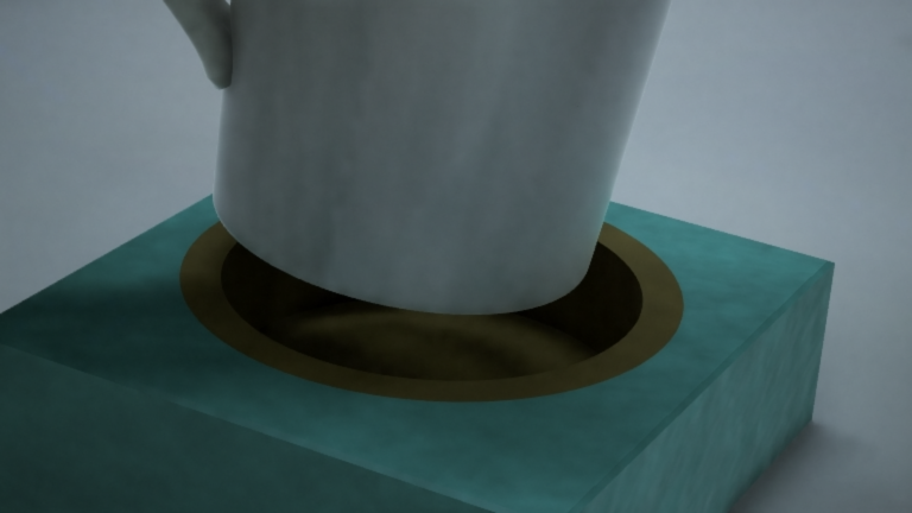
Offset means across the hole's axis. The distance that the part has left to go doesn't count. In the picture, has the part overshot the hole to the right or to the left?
It has overshot to the left.
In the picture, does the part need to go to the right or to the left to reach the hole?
It needs to go to the right.
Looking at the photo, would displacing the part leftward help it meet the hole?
No
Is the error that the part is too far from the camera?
Yes
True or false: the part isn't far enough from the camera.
False
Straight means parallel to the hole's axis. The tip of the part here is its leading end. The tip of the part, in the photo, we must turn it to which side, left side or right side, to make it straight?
right
